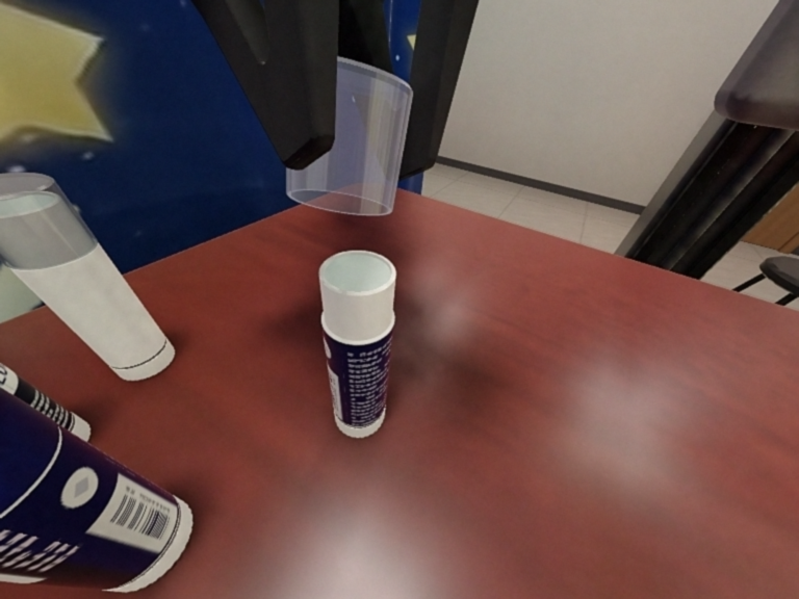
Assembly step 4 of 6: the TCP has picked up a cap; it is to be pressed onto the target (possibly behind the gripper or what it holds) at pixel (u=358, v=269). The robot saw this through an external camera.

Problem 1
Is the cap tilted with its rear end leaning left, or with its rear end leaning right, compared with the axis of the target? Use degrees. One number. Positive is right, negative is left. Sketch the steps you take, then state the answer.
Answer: Bottom at (341, 201)
20 mm back along its center line: (350, 103)
If it were straight, that would be at (336, 101)
The difference has a component of 13.6 px right
At about 5.03 px/mm, that's 13.6 / 5.03 = 2.7 mm
Its rear end leans asin(2.7 / 20) = 8° that way, so its bottom points left
Answer: 8
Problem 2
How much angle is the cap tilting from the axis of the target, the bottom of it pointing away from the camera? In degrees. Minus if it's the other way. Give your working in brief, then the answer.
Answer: If it were straight, the cap would be seen about 68° from end-on
It's seen about 80° from end-on
Its rear end leans 80 - 68 = 12° away from the camera, so its bottom points toward the camera
Answer: -12
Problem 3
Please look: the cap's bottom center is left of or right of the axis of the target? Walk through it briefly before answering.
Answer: Bottom at (341, 201), target at (358, 269)
Gap along the axis ≈ 20.5 mm
Pushed straight on, it lands at (345, 270)
Its miss has a component of 12.7 px left
Scale that way ≈ 3.45 px/mm
Offset = 12.7 / 3.45 = 3.7 mm
Answer: Left
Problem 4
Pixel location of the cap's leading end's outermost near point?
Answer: (342, 213)
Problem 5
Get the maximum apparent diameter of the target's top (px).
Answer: 77 px
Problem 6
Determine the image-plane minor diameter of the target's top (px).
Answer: 44 px
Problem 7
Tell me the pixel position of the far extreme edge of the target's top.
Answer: (356, 249)
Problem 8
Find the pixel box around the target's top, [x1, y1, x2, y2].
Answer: [319, 250, 395, 294]
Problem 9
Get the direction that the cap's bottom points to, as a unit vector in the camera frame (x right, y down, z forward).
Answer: [-0.19, 0.87, 0.46]
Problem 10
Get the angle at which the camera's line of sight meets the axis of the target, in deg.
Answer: 54 deg
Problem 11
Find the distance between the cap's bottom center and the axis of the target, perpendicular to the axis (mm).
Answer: 3.7 mm
